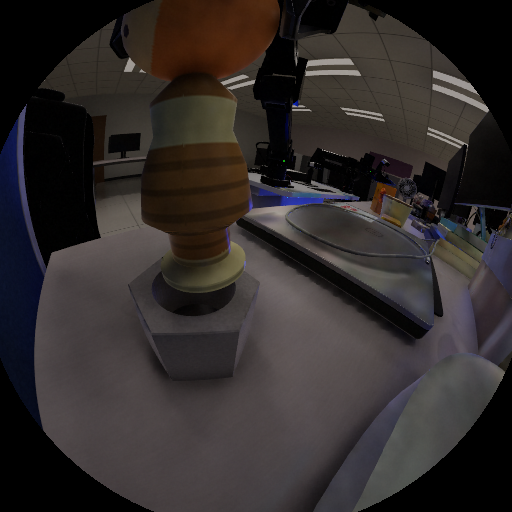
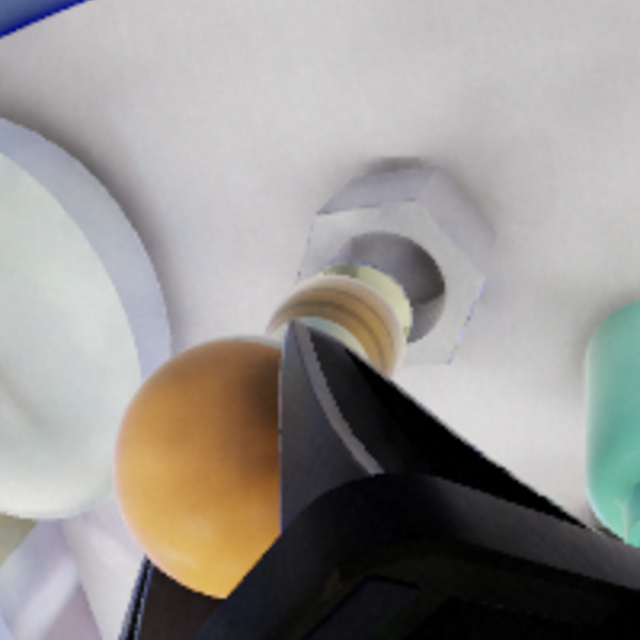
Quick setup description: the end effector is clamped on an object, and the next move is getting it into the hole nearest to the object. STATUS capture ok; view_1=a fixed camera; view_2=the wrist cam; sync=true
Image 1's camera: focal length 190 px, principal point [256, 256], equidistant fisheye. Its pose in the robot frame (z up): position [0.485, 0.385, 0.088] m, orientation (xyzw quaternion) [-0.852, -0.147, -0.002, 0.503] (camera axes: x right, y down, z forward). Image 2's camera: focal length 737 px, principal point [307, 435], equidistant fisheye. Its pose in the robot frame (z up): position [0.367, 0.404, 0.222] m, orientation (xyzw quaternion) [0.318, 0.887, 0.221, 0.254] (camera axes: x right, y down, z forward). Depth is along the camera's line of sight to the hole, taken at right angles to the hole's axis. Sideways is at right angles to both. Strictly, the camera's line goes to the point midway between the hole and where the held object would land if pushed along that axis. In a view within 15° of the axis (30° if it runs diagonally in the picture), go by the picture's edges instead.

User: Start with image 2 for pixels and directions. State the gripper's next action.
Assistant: Swing the object's tail end 7 degrees away from the camera, pivoting on its leading end. Shift the object 3.2 mm right and 4.6 mm toward the camera. Then guide it straight in.
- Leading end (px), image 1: [203, 263]
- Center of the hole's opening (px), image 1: [193, 283]
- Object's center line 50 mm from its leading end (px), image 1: [193, 109]
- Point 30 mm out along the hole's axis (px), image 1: [192, 211]
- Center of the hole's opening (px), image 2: [384, 290]
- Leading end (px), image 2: [355, 315]
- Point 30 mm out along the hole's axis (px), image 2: [356, 338]
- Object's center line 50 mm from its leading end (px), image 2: [300, 390]
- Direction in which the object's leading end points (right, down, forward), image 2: [0.29, -0.45, 0.85]
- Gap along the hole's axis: 12.3 mm
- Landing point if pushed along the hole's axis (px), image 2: [366, 297]
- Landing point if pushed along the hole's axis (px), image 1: [203, 289]
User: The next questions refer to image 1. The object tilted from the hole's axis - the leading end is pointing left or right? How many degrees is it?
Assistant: Right, 7 degrees
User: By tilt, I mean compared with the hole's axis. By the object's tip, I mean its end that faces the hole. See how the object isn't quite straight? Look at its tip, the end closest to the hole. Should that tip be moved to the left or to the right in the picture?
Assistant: Left
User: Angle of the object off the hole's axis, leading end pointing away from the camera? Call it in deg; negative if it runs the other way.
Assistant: 1
